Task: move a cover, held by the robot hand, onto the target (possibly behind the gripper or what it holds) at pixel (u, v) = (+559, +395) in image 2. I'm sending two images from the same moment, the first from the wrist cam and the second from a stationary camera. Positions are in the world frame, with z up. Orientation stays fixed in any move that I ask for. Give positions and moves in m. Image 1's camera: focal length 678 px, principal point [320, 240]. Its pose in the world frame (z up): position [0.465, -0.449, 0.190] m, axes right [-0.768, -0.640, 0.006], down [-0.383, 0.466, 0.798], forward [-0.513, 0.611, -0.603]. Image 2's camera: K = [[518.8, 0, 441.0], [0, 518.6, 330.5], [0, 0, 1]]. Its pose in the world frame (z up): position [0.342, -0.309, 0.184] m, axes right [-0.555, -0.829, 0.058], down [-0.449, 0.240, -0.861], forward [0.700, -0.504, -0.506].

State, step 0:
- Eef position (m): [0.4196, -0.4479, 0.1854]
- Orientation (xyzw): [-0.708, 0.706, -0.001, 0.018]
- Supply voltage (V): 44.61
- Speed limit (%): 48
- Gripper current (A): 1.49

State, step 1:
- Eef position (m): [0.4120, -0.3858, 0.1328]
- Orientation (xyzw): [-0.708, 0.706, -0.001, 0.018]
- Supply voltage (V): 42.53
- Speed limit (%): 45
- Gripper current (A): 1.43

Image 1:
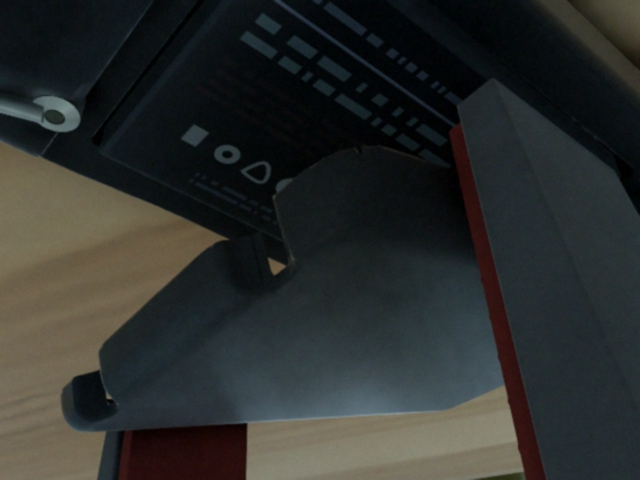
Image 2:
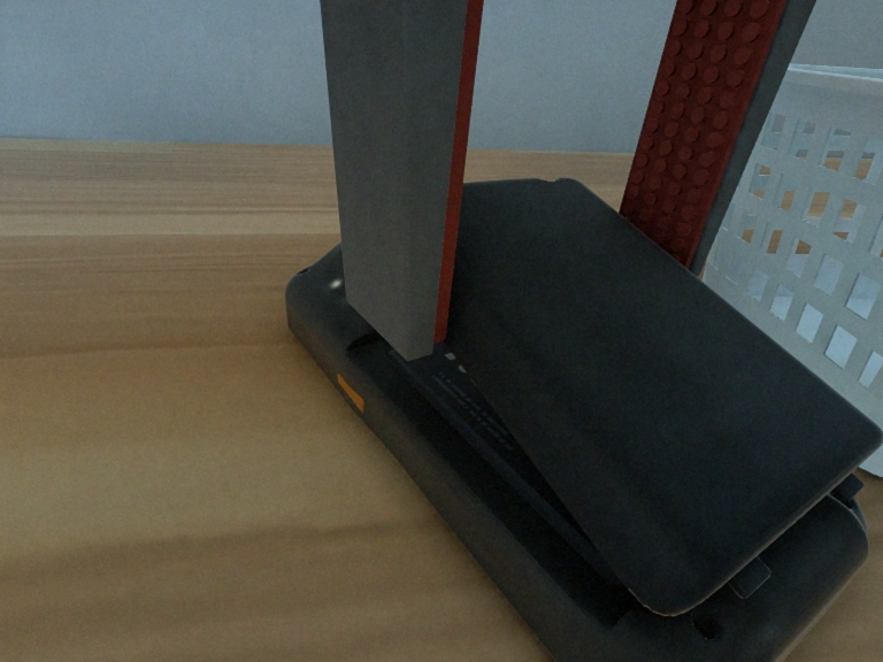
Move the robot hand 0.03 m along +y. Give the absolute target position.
[0.4120, -0.3558, 0.1328]
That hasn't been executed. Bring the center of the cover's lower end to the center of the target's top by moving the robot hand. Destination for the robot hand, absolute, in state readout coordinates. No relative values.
[0.4221, -0.3900, 0.1086]
